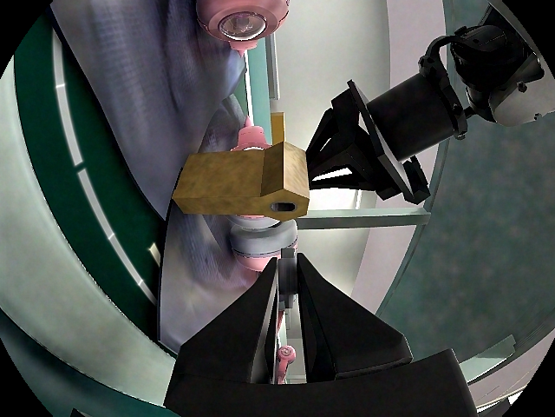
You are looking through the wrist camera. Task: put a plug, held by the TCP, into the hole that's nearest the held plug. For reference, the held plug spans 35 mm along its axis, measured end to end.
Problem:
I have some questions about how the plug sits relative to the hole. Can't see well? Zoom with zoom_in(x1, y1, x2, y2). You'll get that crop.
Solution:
zoom_in(180, 160, 370, 350)
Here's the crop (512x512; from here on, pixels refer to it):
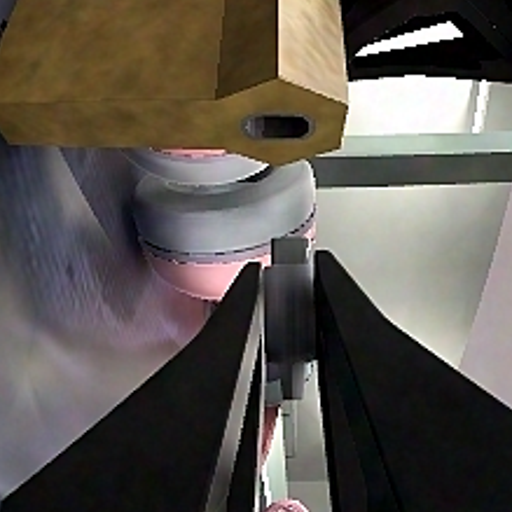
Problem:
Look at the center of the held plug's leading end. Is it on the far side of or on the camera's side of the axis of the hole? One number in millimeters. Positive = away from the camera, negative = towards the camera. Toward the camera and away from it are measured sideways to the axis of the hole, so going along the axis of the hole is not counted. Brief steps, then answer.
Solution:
Leading end at [289, 239], hole at [278, 127]
Gap along the axis ≈ 28.3 mm
Pushed straight in, it lands at [289, 131]
Its miss has a component of 4.3 px away from the camera
Scale that way ≈ 2.4 px/mm
Offset = 4.3 / 2.4 = 1.8 mm
Answer: 1.8
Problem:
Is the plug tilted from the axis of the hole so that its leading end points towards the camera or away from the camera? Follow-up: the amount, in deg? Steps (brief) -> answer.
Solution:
If it were straight, the plug would be seen about 66° from end-on
It's seen about 71° from end-on
Its rear end leans 71 - 66 = 5° away from the camera, so its leading end points towards the camera
Answer: towards, 5°
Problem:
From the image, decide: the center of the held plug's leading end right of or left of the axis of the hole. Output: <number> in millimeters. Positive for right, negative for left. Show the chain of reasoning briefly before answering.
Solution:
Leading end at [289, 239], hole at [278, 127]
Gap along the axis ≈ 28.3 mm
Pushed straight in, it lands at [289, 131]
Its miss has a component of 11.0 px right
Scale that way ≈ 4.16 px/mm
Offset = 11.0 / 4.16 = 2.6 mm
Answer: 2.6
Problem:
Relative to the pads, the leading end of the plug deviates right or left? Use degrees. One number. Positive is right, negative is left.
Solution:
1
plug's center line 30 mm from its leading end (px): [292, 378]
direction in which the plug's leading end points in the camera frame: [0.00, -0.86, 0.51]
